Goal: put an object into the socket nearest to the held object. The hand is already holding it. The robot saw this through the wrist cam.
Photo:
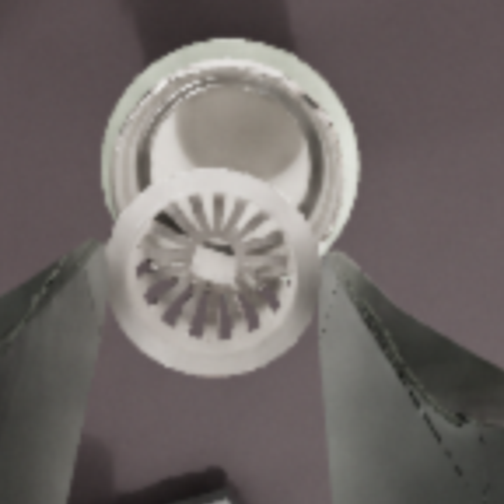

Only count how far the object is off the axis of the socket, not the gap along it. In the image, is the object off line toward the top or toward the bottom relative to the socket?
Toward the bottom
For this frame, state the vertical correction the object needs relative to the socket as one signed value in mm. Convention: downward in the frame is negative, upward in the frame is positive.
+16.1 mm
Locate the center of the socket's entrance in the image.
x=226, y=181
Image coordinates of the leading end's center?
x=215, y=255
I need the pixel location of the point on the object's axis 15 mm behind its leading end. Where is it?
x=212, y=274
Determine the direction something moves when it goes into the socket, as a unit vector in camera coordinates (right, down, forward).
[0.02, -0.01, 1.00]
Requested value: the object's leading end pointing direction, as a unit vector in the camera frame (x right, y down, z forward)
[0.02, 0.00, 1.00]
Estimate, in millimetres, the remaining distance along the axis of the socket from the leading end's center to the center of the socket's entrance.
Hard to tell from nearly end-on: probably 0 to 10 mm. A side view would settle it.
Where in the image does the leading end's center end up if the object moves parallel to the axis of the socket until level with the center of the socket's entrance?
x=216, y=254
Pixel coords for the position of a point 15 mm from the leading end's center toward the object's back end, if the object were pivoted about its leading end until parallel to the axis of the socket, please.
x=211, y=275
